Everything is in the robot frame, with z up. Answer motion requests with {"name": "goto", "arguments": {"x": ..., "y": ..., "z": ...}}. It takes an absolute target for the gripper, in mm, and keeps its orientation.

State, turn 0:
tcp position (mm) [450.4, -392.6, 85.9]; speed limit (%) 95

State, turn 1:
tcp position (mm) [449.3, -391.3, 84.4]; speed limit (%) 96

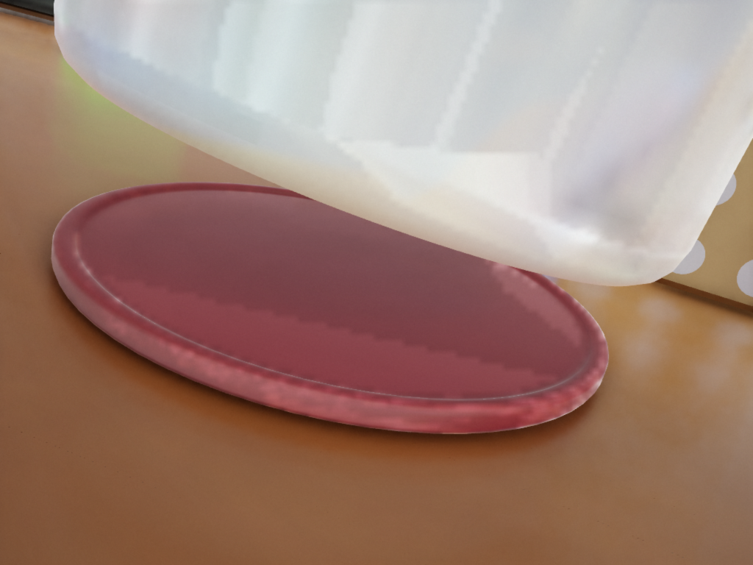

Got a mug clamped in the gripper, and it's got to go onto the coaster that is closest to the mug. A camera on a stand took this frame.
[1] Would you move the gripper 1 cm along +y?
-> {"name": "goto", "arguments": {"x": 449.3, "y": -381.3, "z": 84.4}}

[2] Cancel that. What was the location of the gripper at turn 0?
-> [450.4, -392.6, 85.9]

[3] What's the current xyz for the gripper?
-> [449.3, -391.3, 84.4]

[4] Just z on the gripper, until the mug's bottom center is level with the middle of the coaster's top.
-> {"name": "goto", "arguments": {"x": 449.3, "y": -391.3, "z": 66.1}}
